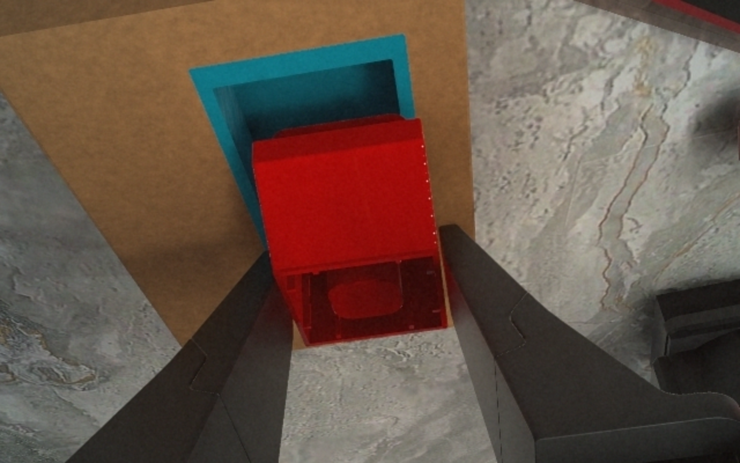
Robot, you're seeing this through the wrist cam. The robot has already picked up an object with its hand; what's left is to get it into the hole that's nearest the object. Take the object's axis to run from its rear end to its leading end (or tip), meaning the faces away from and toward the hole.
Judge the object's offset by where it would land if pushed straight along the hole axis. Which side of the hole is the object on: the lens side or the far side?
the far side

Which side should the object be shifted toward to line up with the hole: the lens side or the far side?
the lens side

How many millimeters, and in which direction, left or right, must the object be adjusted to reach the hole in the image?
5.2 mm, left

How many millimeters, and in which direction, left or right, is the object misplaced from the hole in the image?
5.2 mm, right

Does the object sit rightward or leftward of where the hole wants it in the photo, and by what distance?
Rightward, 5.2 mm
